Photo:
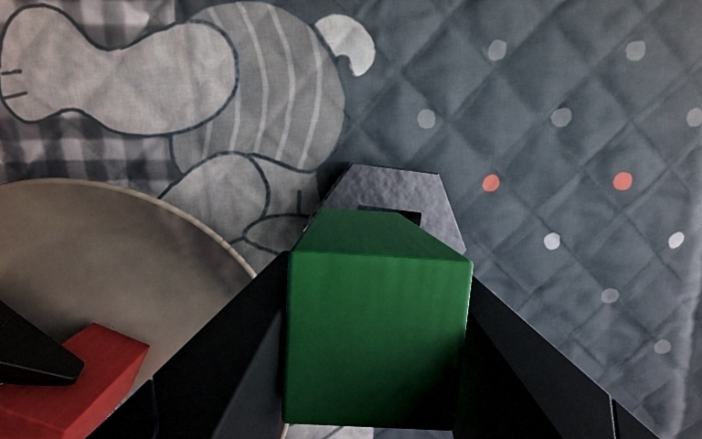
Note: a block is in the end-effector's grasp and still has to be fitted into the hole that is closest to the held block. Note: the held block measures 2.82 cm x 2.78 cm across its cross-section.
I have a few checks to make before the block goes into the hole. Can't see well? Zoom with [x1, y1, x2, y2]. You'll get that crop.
[120, 80, 470, 430]
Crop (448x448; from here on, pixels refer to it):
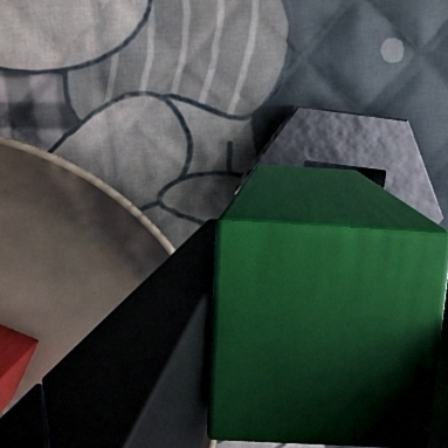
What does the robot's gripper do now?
Tilt the block's tail end 3 degrees down in the image, pivoting on its leading end. Twist it 3 degrees clockwise, as seen from its tail end. Move the block 14.5 mm right and 5.0 mm down in the image. Then slide it straight in.
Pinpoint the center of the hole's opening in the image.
(339, 206)
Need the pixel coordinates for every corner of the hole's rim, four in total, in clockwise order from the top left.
(304, 160), (386, 170), (373, 250), (293, 241)
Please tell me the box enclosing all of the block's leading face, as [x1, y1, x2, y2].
[251, 163, 357, 268]
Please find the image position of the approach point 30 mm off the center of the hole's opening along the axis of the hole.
(354, 231)
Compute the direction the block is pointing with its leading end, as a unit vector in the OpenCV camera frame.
[-0.02, -0.13, 0.99]
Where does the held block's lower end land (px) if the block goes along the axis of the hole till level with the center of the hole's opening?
(298, 193)
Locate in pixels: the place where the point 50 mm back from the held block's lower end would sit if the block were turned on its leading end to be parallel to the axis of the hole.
(320, 300)
